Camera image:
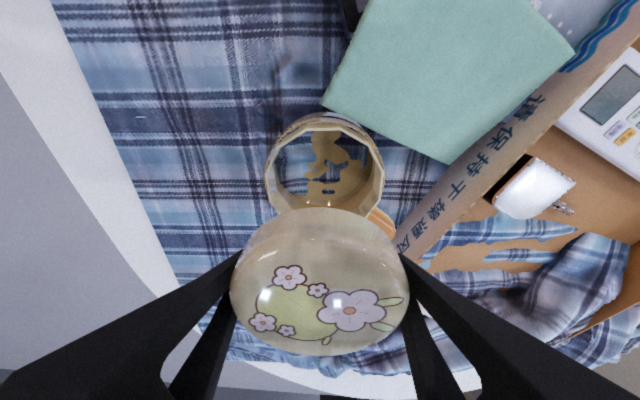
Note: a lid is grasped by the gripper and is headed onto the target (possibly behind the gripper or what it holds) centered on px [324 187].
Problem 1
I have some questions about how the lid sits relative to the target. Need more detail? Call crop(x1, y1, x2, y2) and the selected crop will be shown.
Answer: crop(160, 80, 450, 370)
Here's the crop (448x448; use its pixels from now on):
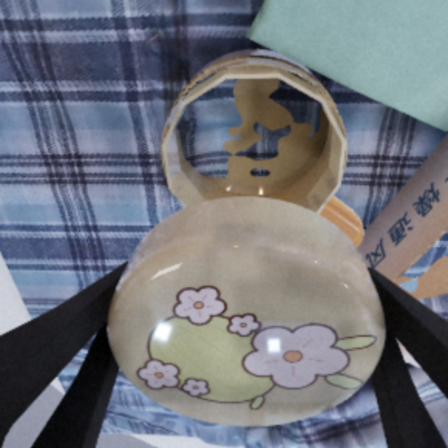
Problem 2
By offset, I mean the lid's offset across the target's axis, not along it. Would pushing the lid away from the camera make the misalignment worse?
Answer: Yes
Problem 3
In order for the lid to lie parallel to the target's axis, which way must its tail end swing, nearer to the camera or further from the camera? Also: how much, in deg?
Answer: further, 1°
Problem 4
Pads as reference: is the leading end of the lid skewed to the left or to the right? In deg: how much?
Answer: 0°
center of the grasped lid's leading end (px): (246, 300)
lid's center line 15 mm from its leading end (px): (245, 343)
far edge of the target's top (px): (252, 239)
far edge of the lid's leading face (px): (245, 374)
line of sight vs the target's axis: 26°
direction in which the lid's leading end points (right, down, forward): [0.02, -0.47, 0.88]
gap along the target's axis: 40 mm
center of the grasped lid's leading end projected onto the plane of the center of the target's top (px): (248, 225)
